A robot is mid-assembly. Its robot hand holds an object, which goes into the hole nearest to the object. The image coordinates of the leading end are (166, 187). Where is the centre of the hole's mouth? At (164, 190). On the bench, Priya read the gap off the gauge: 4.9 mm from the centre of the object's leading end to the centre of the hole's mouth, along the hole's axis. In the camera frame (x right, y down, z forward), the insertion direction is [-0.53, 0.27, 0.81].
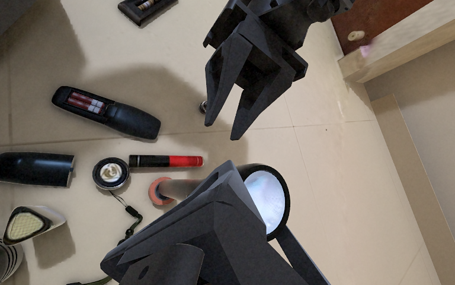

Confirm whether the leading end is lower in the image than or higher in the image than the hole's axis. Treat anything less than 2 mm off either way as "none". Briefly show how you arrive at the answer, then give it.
Leading end at (166, 187), hole at (164, 190)
Gap along the axis ≈ 4.9 mm
Pushed straight in, it lands at (166, 187)
Its miss has a component of 2.8 px up in the image
Scale that way ≈ 0.6 px/mm
Offset = 2.8 / 0.6 = 4.7 mm
Final answer: higher
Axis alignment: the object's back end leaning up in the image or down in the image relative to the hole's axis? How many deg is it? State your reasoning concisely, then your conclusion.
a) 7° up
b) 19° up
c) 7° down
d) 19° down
Leading end at (166, 187)
50 mm back along its center line: (174, 188)
If it were straight, that would be at (175, 184)
The difference has a component of 3.9 px down in the image
At about 0.69 px/mm, that's 3.9 / 0.69 = 5.7 mm
Its back end leans asin(5.7 / 50) = 7° that way, so its leading end points up in the image
Final answer: c
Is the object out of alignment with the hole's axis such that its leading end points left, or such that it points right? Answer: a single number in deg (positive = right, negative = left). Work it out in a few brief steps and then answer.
Leading end at (166, 187)
50 mm back along its center line: (174, 188)
If it were straight, that would be at (175, 184)
The difference has a component of 0.6 px left
At about 0.67 px/mm, that's 0.6 / 0.67 = 0.9 mm
Its back end leans asin(0.9 / 50) = 1° that way, so its leading end points right
Final answer: 1
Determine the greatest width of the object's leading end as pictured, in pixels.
17
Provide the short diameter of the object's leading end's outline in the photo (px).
16
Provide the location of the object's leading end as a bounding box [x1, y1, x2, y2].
[158, 179, 174, 195]
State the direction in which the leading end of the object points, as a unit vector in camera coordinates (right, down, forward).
[-0.51, 0.17, 0.85]
